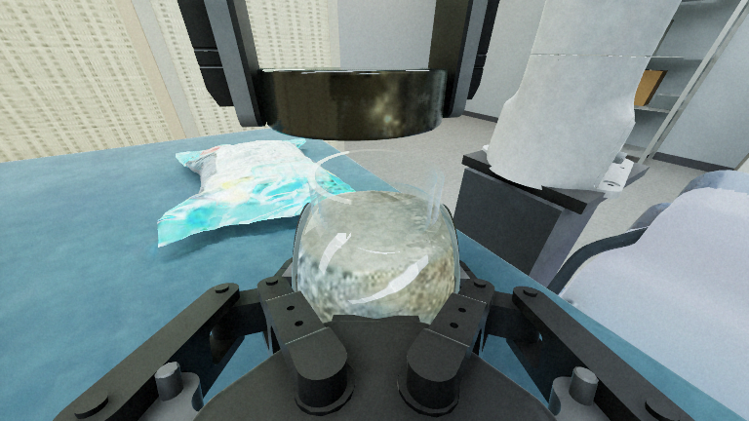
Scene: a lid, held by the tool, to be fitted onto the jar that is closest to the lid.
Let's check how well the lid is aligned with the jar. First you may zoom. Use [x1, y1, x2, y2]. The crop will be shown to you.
[130, 0, 500, 370]
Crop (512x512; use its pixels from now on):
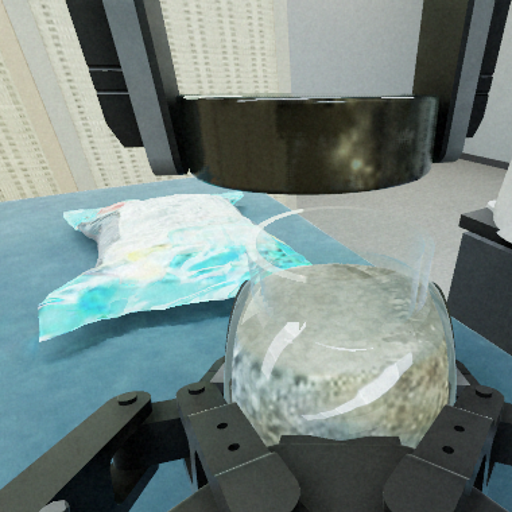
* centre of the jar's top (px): [340, 236]
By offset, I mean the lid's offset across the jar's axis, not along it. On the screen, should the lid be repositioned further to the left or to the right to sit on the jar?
It should be repositioned further to the right.
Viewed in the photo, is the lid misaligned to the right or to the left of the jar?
Left
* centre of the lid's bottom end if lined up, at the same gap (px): [341, 164]
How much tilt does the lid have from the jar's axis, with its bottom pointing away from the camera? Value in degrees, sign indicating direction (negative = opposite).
-2
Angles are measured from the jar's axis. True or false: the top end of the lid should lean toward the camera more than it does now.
True
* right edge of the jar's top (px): [432, 237]
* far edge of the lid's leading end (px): [316, 147]
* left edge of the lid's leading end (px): [197, 165]
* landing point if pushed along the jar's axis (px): [314, 238]
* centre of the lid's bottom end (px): [313, 164]
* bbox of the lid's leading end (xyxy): [190, 147, 430, 196]
